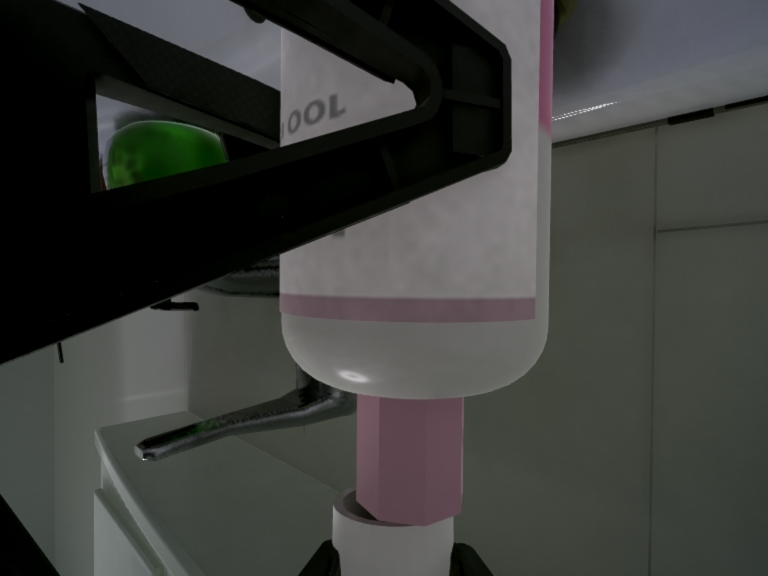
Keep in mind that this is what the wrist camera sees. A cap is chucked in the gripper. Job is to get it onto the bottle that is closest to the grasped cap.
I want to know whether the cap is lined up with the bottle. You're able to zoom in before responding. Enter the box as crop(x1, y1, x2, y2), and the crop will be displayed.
crop(300, 326, 550, 576)
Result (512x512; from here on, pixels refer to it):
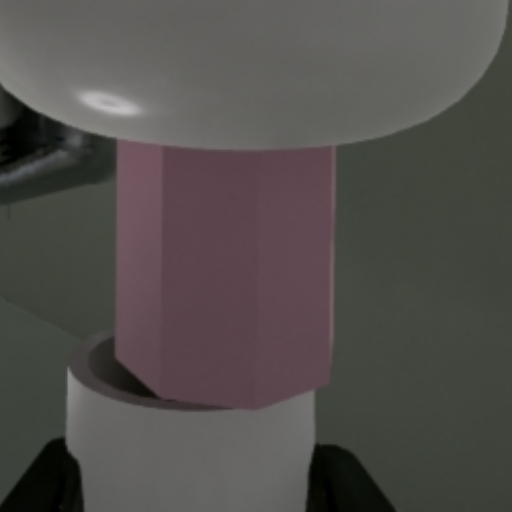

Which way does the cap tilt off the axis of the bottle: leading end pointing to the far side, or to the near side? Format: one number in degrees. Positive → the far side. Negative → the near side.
7.1

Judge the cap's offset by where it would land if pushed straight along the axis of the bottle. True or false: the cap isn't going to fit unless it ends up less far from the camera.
True

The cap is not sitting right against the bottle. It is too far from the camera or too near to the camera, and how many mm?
Too far from the camera, by 12 mm.

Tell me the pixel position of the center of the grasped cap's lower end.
(190, 358)

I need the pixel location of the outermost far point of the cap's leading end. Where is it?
(192, 319)

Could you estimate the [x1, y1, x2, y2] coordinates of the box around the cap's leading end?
[68, 318, 314, 411]

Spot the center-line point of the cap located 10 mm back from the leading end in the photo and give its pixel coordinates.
(189, 468)

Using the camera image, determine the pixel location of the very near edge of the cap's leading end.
(187, 411)

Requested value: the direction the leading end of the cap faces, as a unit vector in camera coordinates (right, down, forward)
[0.01, -0.99, 0.11]

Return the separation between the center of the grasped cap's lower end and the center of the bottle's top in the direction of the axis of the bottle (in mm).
7

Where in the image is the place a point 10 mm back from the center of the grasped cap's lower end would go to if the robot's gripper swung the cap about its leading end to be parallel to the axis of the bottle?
(190, 461)

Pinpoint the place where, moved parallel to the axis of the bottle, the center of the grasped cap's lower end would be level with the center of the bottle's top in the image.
(191, 290)

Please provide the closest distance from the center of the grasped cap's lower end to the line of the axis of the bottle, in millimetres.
12
